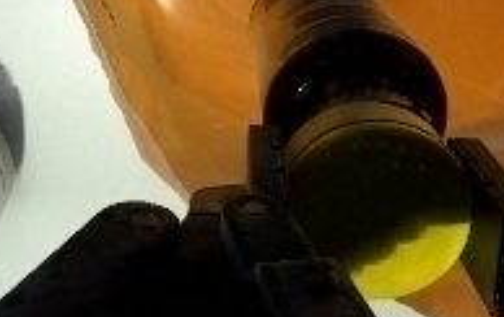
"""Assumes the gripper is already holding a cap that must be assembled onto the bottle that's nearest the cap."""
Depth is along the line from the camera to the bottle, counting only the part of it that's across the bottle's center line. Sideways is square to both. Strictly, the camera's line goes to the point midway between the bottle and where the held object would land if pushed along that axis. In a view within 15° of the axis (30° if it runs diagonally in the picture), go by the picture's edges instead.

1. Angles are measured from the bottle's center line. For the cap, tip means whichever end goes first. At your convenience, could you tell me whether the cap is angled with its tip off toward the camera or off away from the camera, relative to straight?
Away
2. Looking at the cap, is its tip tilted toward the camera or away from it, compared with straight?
away
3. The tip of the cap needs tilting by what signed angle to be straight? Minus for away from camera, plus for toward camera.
+3.1°
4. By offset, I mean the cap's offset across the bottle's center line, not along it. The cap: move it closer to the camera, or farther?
Farther
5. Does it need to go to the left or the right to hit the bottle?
right
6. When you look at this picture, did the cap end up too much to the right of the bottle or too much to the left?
left
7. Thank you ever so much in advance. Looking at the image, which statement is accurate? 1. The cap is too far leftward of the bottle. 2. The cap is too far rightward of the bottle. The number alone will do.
1
